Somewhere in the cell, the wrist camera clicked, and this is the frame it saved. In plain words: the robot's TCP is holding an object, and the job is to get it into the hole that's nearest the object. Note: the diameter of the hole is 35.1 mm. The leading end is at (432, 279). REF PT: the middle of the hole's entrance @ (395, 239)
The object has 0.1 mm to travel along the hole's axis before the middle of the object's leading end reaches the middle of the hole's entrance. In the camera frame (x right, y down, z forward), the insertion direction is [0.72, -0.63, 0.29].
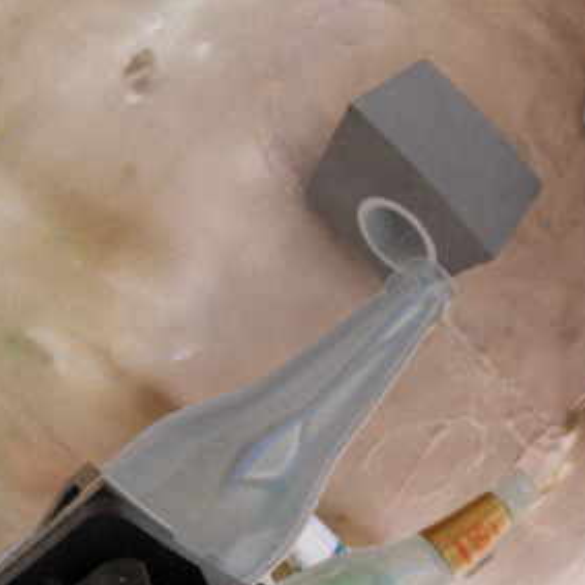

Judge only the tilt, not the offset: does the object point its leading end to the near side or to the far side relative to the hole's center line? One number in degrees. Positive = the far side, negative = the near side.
0
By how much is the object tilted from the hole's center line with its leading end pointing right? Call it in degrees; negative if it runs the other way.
0
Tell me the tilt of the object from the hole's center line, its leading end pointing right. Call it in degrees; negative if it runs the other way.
0
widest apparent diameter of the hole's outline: 80 px
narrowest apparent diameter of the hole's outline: 42 px
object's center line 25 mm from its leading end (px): (398, 317)
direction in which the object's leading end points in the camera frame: [0.72, -0.63, 0.29]
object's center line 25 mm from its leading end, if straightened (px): (398, 317)
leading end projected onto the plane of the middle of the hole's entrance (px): (432, 279)
